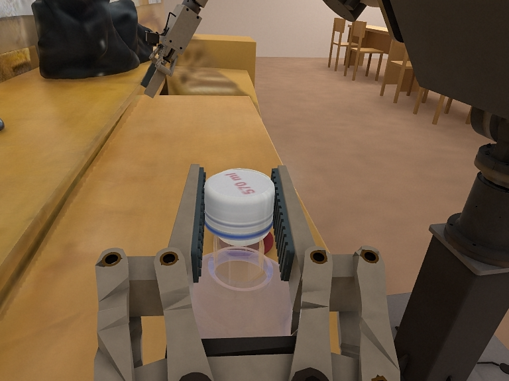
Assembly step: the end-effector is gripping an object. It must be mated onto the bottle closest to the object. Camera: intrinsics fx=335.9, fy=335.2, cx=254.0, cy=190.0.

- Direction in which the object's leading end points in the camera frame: [-0.04, 0.89, 0.45]
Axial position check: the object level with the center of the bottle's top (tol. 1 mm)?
No
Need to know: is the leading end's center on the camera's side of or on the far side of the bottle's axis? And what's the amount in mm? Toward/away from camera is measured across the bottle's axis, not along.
5.0 mm to the camera's side
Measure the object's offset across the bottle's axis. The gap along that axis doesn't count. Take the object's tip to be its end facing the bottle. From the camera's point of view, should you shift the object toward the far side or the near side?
The far side
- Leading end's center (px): (238, 221)
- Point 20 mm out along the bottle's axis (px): (238, 209)
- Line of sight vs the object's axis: 57.8 degrees
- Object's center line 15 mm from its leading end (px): (239, 194)
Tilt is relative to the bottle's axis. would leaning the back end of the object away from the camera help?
no
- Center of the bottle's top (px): (238, 241)
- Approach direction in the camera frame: [-0.03, 0.87, 0.49]
